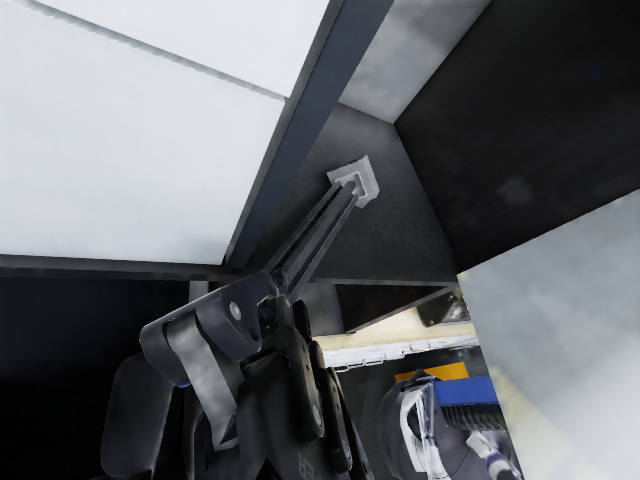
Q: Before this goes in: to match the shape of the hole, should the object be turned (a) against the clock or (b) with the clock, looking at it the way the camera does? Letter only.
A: a

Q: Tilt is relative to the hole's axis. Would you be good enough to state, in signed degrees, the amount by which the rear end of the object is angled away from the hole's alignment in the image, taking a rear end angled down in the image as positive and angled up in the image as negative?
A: +9°

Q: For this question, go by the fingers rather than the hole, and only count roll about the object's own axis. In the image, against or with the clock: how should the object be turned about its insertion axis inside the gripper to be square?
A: against the clock

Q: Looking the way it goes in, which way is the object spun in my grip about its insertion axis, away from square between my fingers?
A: Clockwise

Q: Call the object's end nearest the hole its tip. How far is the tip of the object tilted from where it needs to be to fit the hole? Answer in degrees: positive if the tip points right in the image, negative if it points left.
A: +4°
